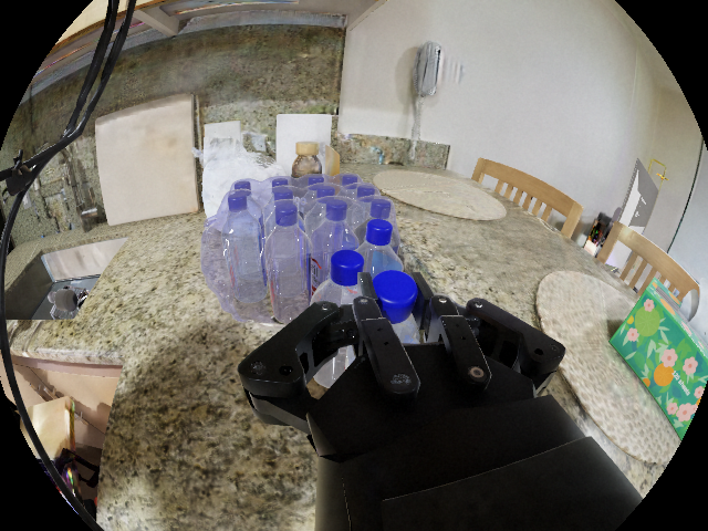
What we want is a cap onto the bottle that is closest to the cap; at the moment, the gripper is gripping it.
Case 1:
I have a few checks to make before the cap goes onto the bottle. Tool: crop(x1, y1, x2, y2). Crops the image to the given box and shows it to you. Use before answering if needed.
crop(330, 230, 450, 350)
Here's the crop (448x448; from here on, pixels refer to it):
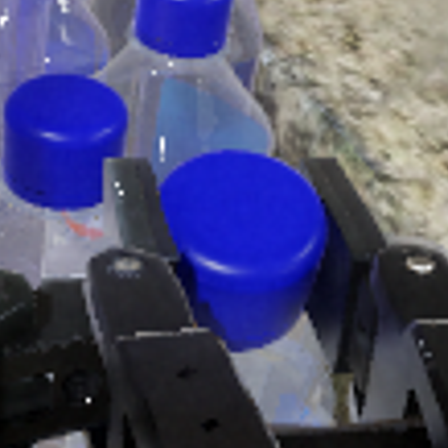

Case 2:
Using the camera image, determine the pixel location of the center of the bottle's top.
[274, 319]

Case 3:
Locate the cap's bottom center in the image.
[225, 282]

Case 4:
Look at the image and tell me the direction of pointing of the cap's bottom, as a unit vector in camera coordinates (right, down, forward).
[-0.03, 0.71, 0.71]

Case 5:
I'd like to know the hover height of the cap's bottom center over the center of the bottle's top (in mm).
7 mm

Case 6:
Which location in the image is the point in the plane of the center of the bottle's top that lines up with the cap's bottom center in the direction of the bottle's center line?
[218, 312]

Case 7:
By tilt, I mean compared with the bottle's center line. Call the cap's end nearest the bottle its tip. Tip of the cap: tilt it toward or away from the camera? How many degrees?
Toward, 11°

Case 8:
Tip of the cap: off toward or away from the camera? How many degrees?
Away, 11°

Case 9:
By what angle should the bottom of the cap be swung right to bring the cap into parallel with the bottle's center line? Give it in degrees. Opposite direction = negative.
0
